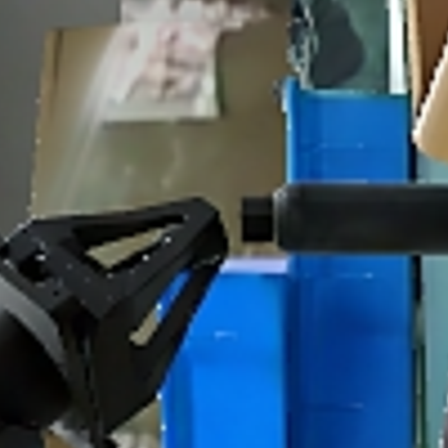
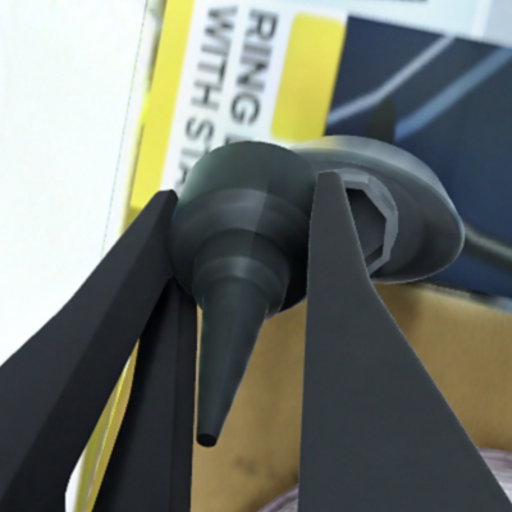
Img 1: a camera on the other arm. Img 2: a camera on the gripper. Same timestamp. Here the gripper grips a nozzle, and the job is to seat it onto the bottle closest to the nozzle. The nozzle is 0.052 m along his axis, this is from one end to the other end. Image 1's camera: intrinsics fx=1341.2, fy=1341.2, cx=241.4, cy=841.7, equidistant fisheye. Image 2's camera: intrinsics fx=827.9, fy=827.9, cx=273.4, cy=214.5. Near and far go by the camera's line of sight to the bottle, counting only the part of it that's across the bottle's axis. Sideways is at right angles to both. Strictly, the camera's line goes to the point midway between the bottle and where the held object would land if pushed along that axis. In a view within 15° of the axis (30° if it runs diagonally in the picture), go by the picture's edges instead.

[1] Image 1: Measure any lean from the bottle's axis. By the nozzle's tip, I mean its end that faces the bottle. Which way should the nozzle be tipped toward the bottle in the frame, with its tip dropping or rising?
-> dropping
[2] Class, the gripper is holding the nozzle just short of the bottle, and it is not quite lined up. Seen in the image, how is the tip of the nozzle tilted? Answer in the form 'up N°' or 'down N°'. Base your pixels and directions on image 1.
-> up 20°
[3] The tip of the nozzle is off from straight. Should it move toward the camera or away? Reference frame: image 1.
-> toward
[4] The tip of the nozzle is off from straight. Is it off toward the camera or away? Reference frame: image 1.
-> away
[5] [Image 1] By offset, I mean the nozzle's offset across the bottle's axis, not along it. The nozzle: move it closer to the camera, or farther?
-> Closer
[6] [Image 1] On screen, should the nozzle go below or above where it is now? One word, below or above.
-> above
